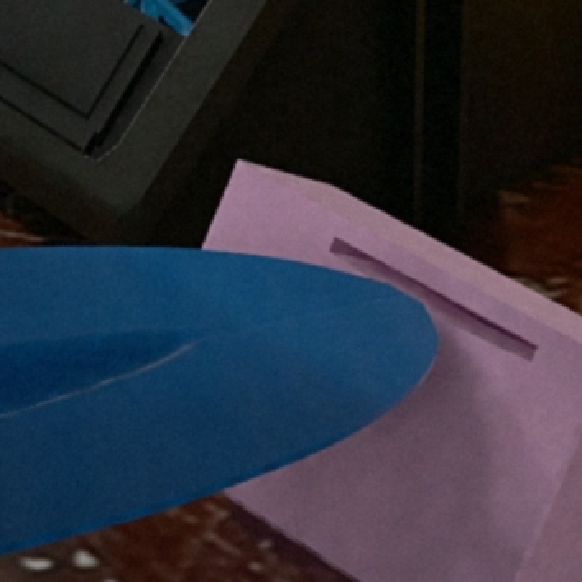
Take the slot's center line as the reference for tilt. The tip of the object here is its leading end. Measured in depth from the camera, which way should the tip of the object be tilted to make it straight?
Away from the camera
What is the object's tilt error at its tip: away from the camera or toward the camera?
The tip is off by 4.6° toward the camera.
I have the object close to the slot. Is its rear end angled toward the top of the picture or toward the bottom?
Bottom
